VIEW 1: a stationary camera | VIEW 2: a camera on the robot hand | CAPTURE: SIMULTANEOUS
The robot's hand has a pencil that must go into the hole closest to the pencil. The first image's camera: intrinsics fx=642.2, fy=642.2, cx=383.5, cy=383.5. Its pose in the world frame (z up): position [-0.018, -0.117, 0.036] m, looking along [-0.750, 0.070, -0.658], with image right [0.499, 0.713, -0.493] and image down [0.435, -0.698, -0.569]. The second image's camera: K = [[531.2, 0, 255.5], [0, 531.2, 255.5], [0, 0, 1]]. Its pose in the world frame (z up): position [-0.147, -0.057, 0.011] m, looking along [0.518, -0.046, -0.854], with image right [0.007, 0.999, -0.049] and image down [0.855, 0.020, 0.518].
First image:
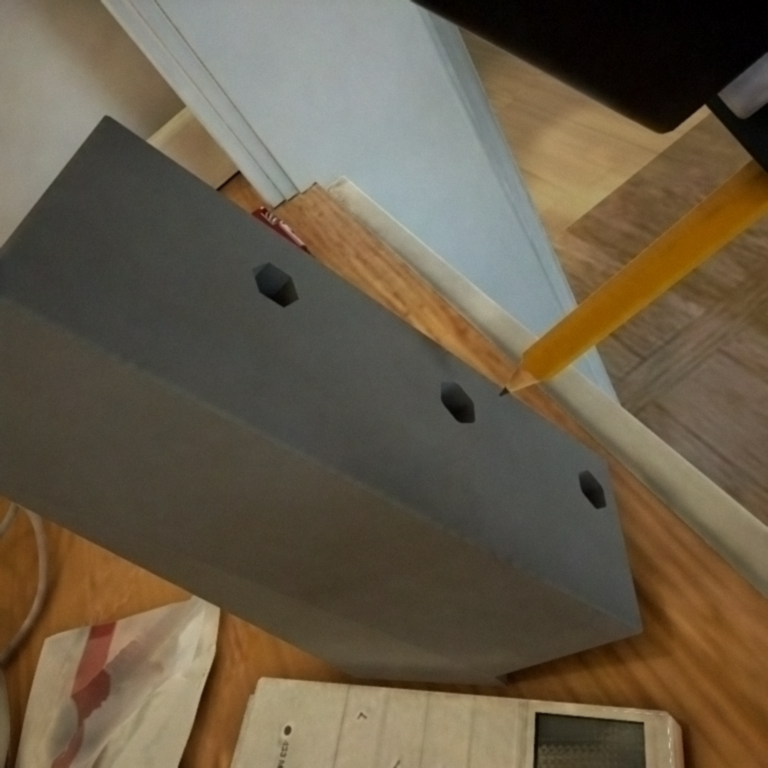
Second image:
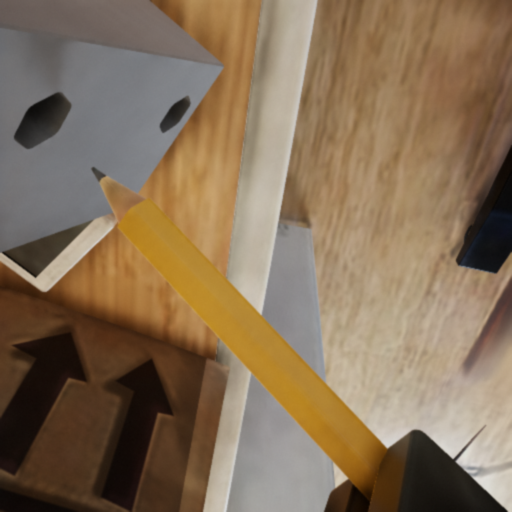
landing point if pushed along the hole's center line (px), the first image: [468, 415]
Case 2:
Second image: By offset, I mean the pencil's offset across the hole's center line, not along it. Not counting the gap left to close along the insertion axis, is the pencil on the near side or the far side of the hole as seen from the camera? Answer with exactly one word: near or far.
far
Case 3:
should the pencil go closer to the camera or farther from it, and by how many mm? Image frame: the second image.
closer to the camera, 4 mm
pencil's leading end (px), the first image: [499, 395]
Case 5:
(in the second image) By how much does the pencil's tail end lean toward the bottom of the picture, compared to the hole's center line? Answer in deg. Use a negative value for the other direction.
5
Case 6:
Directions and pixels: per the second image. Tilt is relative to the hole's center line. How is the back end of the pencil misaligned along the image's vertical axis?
Tilted down
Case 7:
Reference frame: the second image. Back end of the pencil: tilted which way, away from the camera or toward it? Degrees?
Toward the camera, 7°
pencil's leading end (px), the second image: [92, 167]
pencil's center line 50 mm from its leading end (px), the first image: [687, 243]
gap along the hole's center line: 10 mm
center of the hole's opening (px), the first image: [458, 402]
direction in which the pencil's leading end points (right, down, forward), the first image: [-0.53, 0.54, 0.66]
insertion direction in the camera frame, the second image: [-0.75, -0.66, 0.05]
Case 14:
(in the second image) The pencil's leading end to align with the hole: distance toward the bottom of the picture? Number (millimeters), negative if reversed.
0
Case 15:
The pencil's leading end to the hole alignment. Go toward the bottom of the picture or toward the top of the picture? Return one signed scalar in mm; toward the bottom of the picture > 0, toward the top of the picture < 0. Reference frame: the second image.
0
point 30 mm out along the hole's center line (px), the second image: [177, 240]
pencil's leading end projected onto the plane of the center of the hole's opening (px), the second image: [50, 130]
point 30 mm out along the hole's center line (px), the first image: [562, 333]
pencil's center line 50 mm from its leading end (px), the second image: [293, 384]
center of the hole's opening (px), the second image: [43, 121]
